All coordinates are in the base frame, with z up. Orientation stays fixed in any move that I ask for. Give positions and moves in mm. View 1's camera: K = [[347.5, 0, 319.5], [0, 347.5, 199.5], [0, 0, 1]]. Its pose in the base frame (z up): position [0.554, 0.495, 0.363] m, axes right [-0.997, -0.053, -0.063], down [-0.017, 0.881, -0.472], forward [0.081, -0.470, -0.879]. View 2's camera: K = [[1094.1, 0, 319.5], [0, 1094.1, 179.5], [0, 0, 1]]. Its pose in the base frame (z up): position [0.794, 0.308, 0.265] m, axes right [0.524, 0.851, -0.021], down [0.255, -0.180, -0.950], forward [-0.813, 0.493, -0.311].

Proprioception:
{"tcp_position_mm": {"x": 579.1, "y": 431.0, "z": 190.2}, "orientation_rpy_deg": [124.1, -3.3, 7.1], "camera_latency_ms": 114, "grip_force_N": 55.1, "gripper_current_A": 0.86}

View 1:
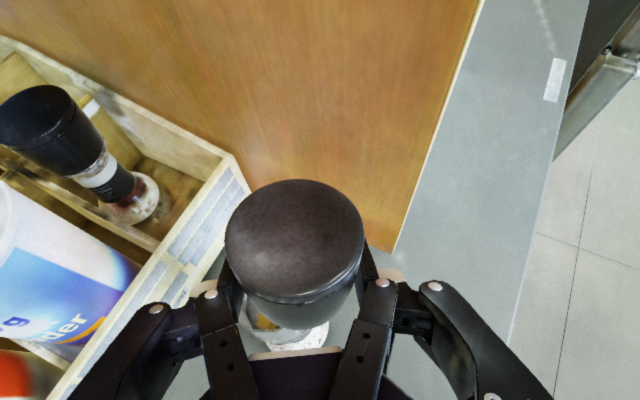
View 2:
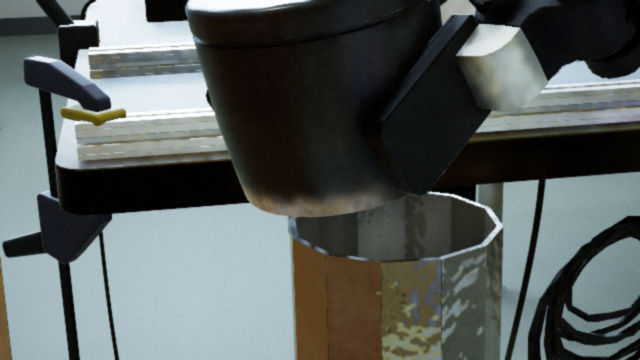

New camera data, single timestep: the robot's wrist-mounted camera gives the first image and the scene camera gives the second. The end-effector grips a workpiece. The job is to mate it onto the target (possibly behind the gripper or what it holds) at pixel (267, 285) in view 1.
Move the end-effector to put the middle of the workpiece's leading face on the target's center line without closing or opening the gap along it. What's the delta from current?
{"x": 19.3, "y": 0.8, "z": 0.0}
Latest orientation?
[124.1, -3.3, 7.1]
